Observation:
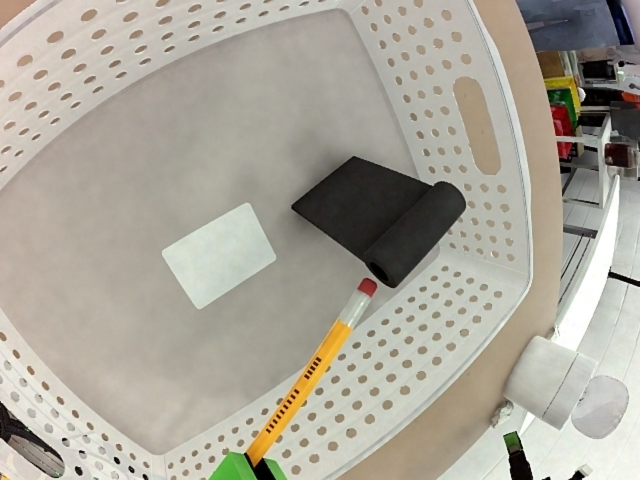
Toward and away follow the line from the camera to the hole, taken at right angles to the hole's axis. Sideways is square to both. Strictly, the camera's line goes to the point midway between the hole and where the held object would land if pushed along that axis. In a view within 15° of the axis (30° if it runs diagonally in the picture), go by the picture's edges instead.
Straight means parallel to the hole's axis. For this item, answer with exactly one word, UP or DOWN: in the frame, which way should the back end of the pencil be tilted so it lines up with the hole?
UP
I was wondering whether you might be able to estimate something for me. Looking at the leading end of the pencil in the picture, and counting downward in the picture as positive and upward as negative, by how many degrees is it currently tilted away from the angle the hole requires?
-15°
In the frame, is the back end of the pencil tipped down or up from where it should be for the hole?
down
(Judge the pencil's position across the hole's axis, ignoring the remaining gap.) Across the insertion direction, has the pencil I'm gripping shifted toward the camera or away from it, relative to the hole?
It has shifted away from the camera.
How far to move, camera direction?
4.9 mm toward the camera.
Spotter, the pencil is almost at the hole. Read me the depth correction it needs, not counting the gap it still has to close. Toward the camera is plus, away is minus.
+4.9 mm
